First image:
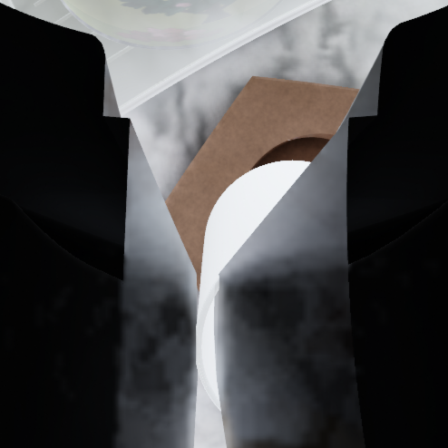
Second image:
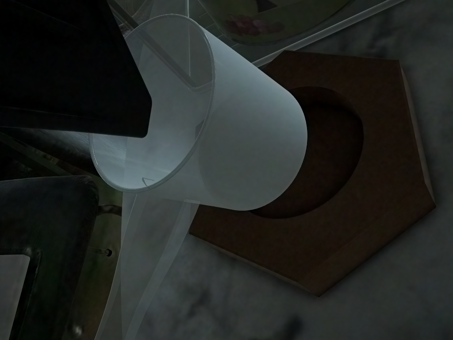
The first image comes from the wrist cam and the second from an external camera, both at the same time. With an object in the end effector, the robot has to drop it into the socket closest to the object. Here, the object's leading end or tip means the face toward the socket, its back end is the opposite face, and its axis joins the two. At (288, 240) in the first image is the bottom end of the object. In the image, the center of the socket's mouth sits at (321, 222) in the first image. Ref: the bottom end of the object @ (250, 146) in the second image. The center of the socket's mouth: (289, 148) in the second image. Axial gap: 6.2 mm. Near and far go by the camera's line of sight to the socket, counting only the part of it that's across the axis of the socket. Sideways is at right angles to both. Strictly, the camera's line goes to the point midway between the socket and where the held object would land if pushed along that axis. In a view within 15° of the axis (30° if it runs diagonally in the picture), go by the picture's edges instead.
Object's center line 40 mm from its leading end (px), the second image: (168, 110)
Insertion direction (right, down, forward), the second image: [0.50, 0.44, 0.74]
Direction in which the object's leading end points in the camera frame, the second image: [0.59, 0.20, 0.78]
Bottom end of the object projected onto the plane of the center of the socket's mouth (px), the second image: (258, 155)
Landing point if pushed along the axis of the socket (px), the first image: (284, 237)
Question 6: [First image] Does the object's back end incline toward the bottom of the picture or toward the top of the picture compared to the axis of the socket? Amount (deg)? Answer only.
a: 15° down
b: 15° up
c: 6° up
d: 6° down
a
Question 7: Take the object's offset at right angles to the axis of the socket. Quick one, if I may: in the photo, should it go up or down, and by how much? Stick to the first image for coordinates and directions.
Up, 4.0 mm
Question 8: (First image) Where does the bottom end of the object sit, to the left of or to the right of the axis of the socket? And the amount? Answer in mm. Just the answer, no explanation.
Left, 10.5 mm
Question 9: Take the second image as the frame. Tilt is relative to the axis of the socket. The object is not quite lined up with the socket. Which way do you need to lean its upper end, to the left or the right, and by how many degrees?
To the right, 13°
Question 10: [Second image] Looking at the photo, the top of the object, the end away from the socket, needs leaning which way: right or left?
right
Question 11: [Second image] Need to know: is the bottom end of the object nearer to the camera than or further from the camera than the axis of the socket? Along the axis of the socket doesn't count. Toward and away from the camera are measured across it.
Further
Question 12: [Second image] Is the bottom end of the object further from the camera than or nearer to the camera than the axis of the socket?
Further
